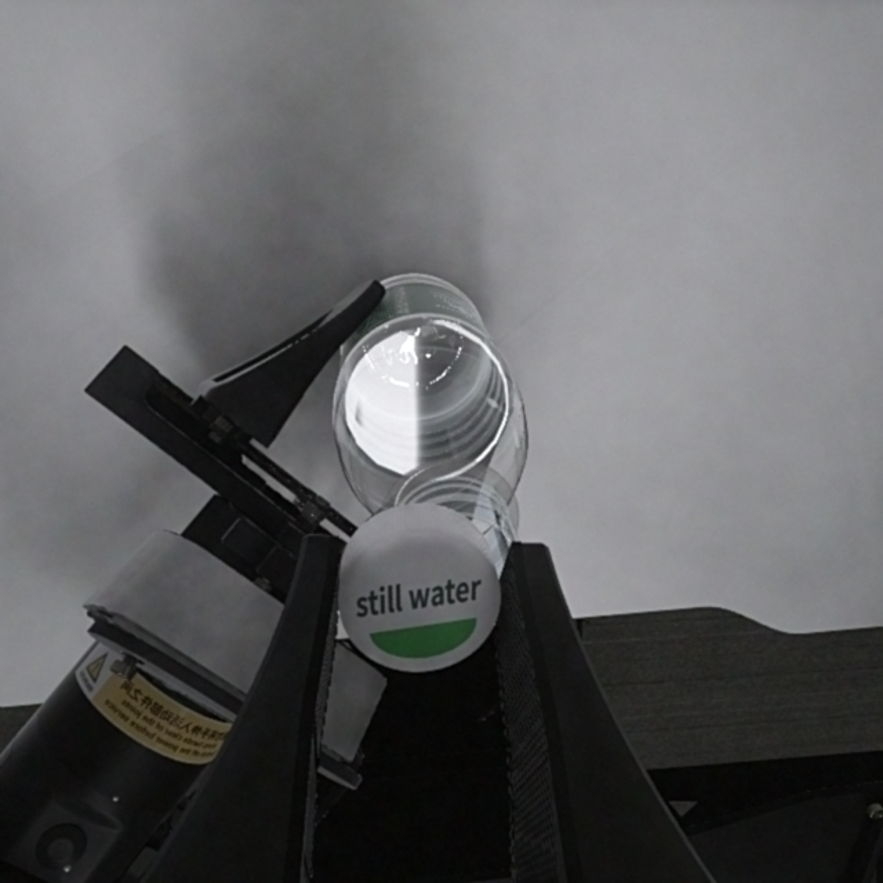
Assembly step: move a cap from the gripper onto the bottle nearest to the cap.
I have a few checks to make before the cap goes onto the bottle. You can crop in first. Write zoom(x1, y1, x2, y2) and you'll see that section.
zoom(280, 390, 630, 740)
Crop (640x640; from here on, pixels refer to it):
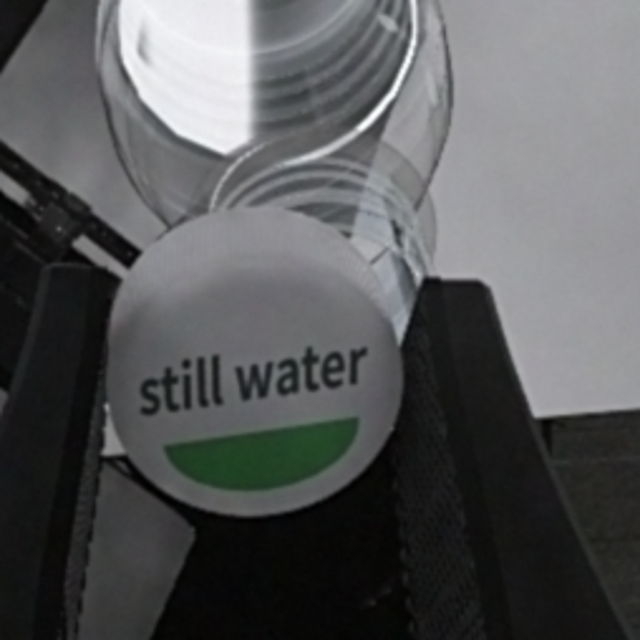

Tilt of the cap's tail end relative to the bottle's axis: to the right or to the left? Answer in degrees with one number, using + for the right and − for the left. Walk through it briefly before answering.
Leading end at [251, 335]
10 mm back along its center line: [255, 383]
If it were straight, that would be at [256, 390]
The difference has a component of 0.2 px to the left
At about 9.6 px/mm, that's 0.2 / 9.6 = 0.0 mm
Its tail end leans asin(0.0 / 10) = 0° that way
Final answer: 0

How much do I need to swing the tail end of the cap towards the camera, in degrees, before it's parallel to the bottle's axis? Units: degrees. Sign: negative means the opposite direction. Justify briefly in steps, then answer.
Leading end at [251, 335]
10 mm back along its center line: [255, 383]
If it were straight, that would be at [256, 390]
The difference has a component of 6.3 px nearer to the camera
At about 7.91 px/mm, that's 6.3 / 7.91 = 0.8 mm
Its tail end leans asin(0.8 / 10) = 5° that way, so its leading end points further from the camera
Final answer: -5

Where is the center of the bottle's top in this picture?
[325, 319]

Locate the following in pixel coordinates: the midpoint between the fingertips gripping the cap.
[257, 326]

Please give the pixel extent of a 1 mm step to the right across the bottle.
8.8

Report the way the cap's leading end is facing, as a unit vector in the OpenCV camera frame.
[-0.08, -0.32, 0.94]

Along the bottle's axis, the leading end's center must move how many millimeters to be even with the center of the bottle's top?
2.0 mm

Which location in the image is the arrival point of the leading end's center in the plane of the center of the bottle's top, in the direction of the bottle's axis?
[250, 324]
